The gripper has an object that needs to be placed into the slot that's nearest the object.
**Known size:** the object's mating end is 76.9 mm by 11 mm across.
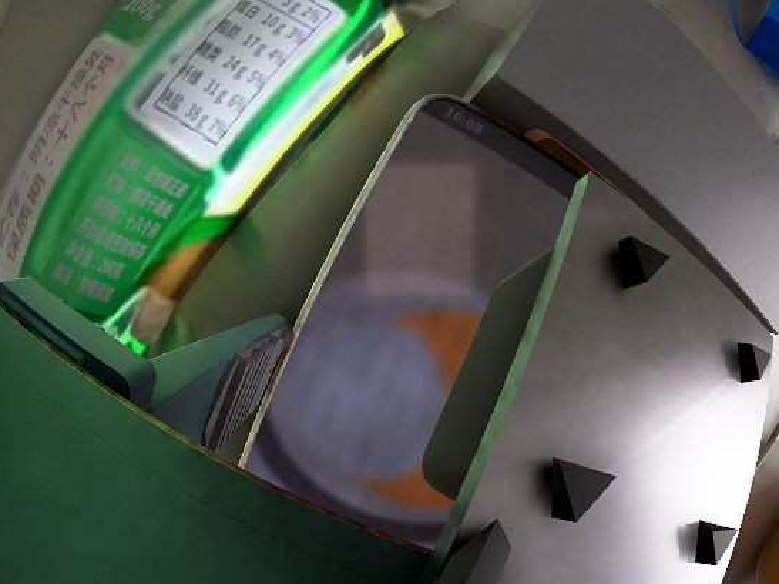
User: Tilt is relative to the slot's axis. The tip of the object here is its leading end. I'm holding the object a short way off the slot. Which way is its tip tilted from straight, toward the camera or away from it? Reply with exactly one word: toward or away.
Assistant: toward
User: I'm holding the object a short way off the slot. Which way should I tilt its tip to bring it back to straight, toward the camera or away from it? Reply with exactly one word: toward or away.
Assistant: away
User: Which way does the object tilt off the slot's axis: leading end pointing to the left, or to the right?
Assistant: right
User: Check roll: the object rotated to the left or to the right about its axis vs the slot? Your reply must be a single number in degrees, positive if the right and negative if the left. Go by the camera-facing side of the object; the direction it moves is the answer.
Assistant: -6
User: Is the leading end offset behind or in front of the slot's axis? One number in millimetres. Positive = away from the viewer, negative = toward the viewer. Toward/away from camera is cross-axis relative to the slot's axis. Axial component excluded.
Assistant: -14.3
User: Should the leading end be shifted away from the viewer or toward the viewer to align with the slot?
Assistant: away
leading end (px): (548, 154)
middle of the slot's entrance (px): (638, 222)
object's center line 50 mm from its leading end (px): (459, 307)
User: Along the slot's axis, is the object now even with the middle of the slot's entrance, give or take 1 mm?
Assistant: yes
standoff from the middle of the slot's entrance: 0.4 mm
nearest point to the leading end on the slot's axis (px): (637, 223)
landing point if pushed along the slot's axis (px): (548, 153)
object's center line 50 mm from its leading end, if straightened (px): (462, 310)
